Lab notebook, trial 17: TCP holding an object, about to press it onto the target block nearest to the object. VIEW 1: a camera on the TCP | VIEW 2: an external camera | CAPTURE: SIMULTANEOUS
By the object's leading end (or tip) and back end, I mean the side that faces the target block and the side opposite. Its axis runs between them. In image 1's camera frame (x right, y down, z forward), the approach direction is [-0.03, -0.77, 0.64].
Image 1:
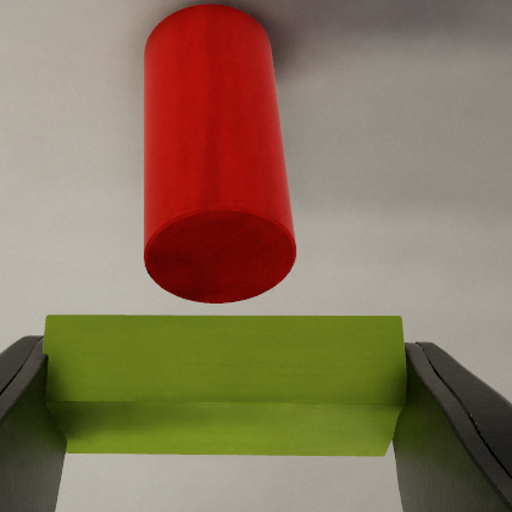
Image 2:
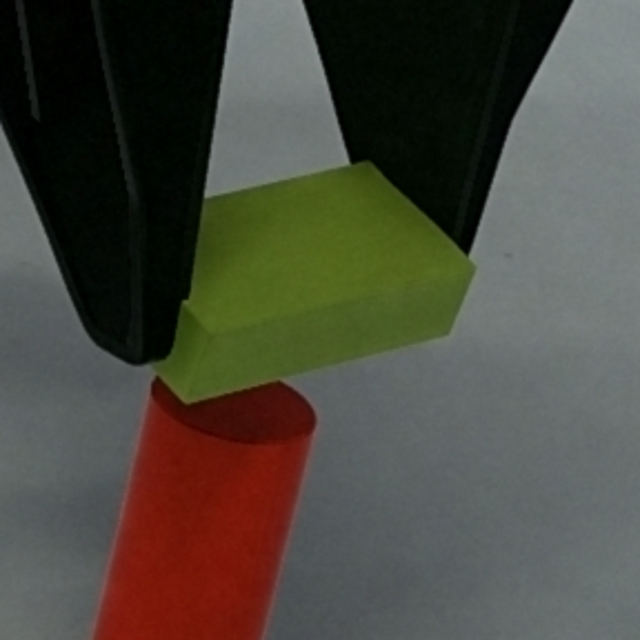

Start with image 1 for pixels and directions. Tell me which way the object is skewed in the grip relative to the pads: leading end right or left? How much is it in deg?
0°
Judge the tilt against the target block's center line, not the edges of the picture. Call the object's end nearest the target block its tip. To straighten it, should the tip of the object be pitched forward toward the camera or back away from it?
The tip should be pitched back away from the camera.
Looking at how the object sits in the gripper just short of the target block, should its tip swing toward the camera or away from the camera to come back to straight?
Its tip should swing 12° away from the camera.
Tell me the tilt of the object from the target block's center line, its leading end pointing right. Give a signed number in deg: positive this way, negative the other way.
4
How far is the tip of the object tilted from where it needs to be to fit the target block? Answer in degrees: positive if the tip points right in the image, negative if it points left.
+4°
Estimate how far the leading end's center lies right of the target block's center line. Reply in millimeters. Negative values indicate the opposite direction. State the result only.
-0.3
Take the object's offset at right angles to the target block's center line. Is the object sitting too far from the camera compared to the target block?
Yes
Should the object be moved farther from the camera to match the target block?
No
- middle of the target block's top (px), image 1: [220, 259]
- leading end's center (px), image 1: [223, 348]
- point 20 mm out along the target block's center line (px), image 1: [226, 365]
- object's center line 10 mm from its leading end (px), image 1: [223, 411]
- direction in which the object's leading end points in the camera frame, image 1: [0.02, -0.89, 0.46]
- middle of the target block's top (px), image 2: [234, 401]
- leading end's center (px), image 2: [266, 314]
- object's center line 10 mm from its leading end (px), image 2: [287, 260]
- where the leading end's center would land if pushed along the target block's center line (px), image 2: [243, 409]
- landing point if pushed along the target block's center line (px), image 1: [218, 269]
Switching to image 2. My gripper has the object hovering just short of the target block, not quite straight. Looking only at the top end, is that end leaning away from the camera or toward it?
Toward the camera.
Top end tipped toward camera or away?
toward
